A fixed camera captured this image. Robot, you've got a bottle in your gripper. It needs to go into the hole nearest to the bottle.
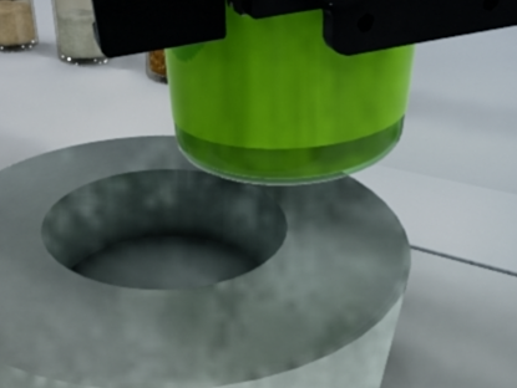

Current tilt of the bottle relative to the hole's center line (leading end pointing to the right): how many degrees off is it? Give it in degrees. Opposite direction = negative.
+4.8
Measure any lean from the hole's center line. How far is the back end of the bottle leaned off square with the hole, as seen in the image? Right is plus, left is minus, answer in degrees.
-4.8°
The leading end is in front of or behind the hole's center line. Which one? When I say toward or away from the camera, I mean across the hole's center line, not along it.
behind
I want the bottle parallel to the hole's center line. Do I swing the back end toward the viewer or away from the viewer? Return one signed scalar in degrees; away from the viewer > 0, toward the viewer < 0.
+0.7
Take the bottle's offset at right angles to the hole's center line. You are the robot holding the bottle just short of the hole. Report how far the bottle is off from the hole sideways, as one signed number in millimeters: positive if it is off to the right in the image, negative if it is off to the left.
+33 mm
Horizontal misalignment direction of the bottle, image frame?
right
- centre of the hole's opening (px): (164, 219)
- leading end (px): (285, 143)
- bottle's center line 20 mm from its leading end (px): (286, 74)
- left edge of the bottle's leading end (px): (184, 148)
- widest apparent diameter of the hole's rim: 245 px
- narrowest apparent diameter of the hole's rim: 121 px
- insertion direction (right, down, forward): [0.01, 0.82, 0.58]
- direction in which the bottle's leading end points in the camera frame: [0.09, 0.81, 0.58]
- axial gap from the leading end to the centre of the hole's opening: 11 mm
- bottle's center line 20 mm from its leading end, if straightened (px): (292, 73)
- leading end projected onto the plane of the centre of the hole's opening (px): (281, 178)
